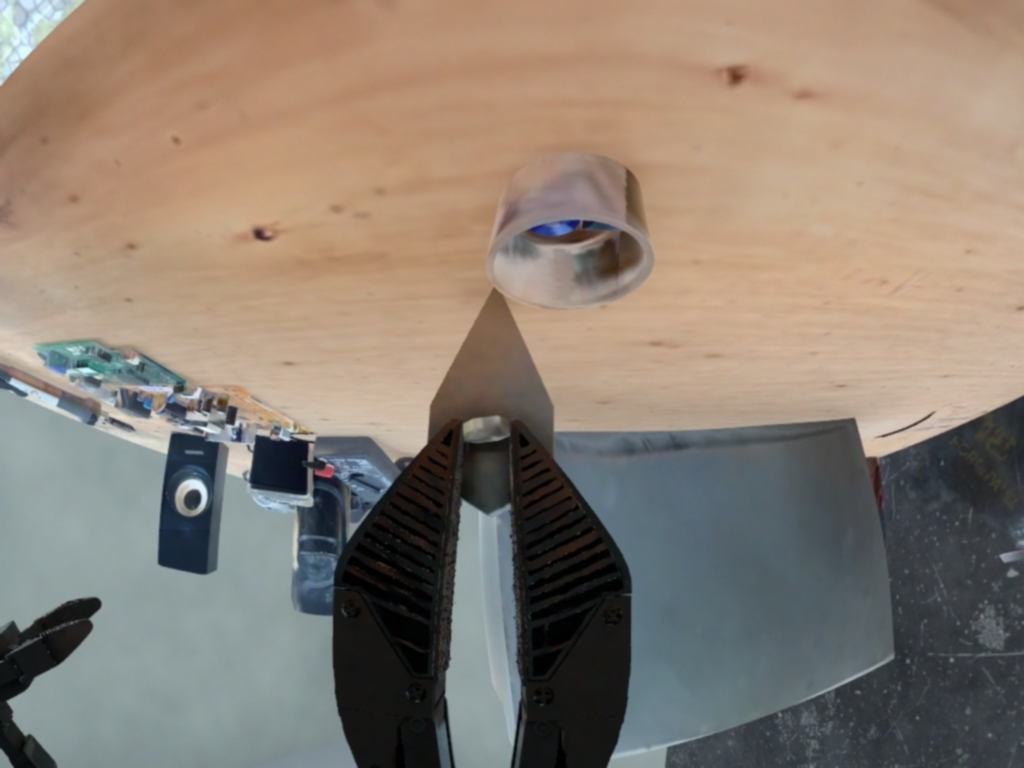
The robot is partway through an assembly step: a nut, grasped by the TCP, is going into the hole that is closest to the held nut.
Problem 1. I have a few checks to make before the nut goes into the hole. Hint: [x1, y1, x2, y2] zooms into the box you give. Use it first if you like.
[440, 400, 540, 500]
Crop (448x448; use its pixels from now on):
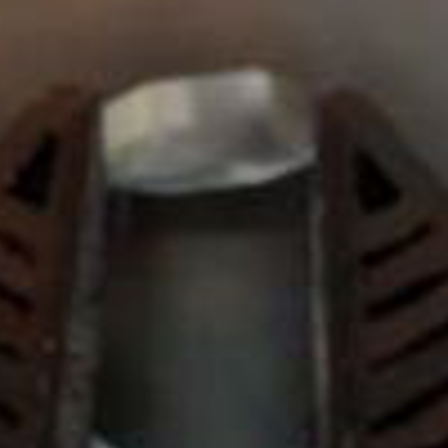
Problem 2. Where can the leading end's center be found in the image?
(209, 150)
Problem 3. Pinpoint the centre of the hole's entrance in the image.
(223, 184)
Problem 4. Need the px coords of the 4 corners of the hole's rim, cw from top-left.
(120, 134), (331, 138), (329, 234), (115, 229)
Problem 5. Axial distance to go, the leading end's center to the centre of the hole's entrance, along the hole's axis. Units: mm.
Can't tell exactly when looking along the axis: about 5 to 20 mm. A look from the side would settle it.
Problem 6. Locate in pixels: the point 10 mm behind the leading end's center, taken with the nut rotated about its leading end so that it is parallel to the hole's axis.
(195, 112)
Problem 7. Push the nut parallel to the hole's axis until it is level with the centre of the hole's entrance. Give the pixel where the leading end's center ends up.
(219, 179)
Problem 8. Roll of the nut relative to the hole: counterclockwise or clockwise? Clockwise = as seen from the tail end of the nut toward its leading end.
counterclockwise
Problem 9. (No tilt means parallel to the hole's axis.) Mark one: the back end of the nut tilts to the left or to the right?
right
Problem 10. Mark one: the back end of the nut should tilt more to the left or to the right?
left
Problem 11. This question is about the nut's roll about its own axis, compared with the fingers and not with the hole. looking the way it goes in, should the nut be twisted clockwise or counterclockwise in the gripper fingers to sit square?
clockwise
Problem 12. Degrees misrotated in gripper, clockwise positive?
-9°
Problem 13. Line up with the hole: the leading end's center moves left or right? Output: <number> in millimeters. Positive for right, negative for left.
0.3
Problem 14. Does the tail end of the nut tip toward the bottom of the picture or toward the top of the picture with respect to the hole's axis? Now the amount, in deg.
3° down
